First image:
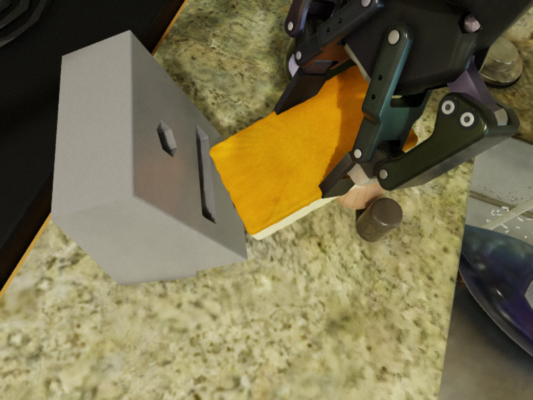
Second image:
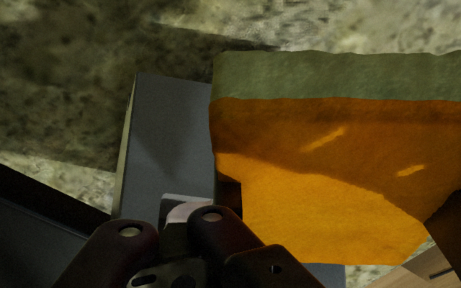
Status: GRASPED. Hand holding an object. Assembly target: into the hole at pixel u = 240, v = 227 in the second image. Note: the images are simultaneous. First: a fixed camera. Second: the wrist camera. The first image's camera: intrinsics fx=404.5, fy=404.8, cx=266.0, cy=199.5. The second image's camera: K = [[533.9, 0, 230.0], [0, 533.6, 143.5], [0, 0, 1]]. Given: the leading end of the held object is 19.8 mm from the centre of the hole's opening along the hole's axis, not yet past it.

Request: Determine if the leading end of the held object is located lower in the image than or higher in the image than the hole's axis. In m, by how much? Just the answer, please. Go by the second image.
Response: 0.010 m lower
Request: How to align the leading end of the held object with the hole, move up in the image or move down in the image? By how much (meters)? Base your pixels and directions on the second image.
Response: 0.010 m up
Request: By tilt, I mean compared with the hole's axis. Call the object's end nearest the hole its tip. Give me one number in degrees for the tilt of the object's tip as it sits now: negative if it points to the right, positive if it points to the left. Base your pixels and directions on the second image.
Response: -17.6°
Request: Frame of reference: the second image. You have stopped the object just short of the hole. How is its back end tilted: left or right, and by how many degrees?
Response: Left, 17.6°
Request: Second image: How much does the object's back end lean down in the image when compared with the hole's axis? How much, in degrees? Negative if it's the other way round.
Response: -3.7
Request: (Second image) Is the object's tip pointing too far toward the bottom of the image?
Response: Yes
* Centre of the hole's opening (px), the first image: (205, 172)
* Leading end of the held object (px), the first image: (230, 195)
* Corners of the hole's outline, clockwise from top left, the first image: (194, 121), (208, 136), (216, 225), (202, 215)
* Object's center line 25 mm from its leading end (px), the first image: (263, 176)
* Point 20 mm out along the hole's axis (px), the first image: (231, 165)
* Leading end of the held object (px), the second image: (313, 242)
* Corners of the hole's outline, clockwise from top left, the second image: (161, 192), (316, 211), (318, 260), (156, 244)
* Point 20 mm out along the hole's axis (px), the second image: (254, 214)
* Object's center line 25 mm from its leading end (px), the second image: (320, 221)
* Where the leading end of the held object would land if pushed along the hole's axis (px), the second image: (295, 252)
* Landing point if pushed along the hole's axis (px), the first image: (202, 202)
